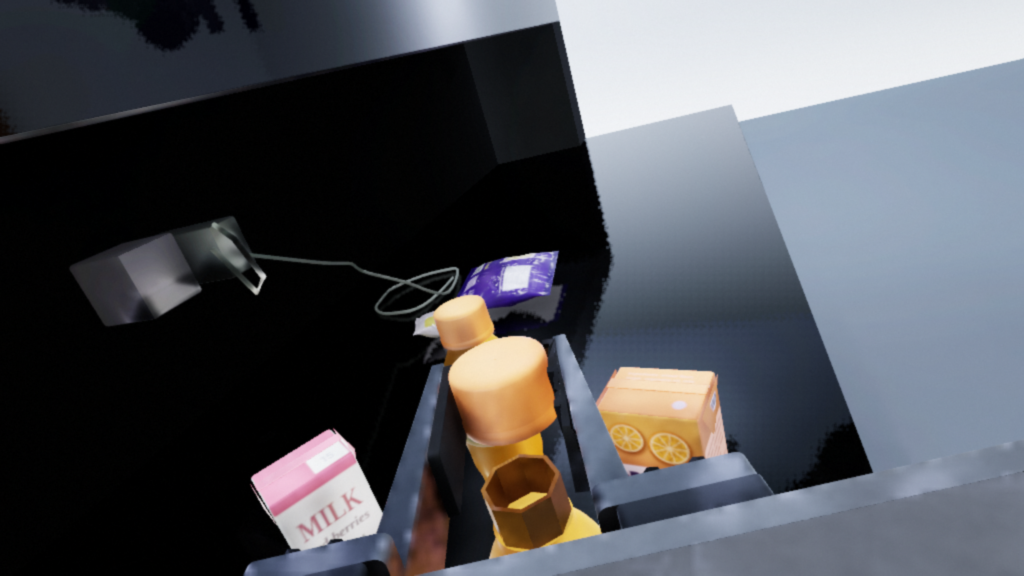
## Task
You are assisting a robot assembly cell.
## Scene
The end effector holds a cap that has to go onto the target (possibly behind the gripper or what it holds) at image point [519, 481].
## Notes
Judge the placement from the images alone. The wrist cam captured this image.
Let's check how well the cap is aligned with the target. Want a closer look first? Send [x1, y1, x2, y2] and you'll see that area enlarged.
[410, 296, 690, 576]
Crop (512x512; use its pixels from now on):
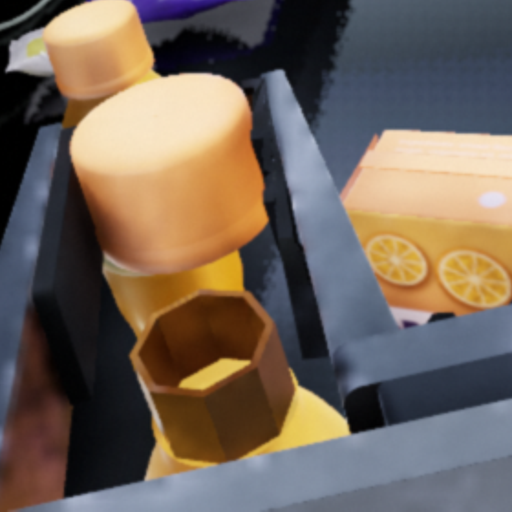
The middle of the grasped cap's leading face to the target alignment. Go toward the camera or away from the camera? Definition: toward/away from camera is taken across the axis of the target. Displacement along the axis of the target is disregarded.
Toward
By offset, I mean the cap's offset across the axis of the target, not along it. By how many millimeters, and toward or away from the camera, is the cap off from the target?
5 mm away from the camera.
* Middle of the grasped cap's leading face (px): [187, 213]
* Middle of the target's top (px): [200, 338]
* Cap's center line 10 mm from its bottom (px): [171, 163]
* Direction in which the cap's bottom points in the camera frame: [0.27, 0.90, 0.35]
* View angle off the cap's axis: 57°
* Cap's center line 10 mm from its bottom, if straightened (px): [170, 164]
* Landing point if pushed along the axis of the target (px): [219, 310]
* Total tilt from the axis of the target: 1°
